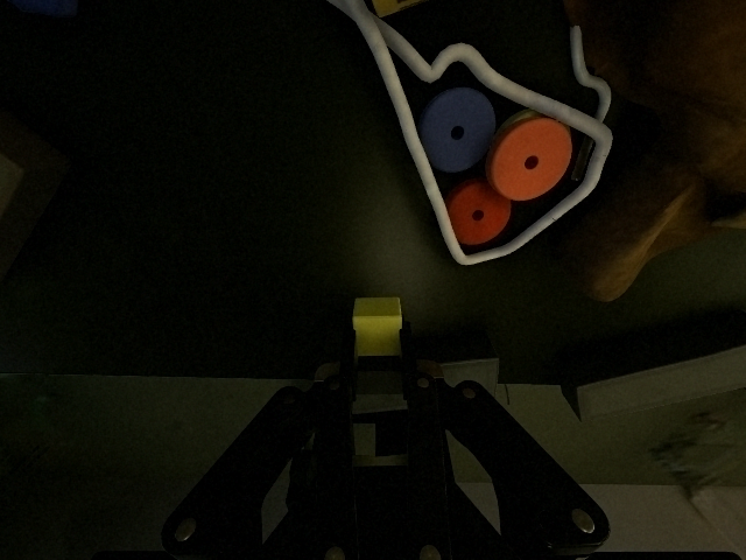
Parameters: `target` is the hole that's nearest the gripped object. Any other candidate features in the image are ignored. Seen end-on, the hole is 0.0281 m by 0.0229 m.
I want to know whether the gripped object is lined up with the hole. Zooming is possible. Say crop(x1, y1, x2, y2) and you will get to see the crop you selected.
crop(320, 300, 440, 420)
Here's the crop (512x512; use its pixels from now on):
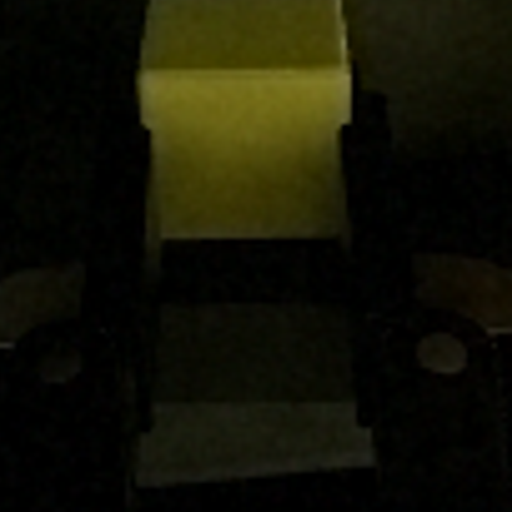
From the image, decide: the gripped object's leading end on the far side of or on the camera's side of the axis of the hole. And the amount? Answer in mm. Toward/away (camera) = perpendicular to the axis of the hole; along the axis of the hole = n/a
Camera's side, 8 mm
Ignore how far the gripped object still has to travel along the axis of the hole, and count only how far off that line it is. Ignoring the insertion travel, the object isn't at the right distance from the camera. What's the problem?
It's too close to the camera.
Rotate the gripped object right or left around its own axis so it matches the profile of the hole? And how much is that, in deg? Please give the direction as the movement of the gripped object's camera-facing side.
0°
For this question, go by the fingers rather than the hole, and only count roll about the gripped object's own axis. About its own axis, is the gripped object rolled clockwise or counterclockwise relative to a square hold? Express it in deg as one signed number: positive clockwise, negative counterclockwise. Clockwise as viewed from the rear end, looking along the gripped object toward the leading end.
1
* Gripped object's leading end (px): x=250, y=190
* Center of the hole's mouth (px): x=233, y=185
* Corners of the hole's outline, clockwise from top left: x=147, y=136, x=321, y=132, x=330, y=239, x=136, y=243
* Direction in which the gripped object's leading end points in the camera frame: [0.04, 0.89, 0.44]
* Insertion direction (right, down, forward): [0.04, 0.85, 0.53]
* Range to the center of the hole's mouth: 19.0 cm
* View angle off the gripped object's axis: 51°
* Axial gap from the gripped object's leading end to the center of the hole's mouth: 7 mm
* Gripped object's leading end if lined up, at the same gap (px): x=231, y=153
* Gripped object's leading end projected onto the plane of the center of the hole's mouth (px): x=251, y=223
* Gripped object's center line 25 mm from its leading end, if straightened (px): x=243, y=56
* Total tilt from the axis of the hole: 6°
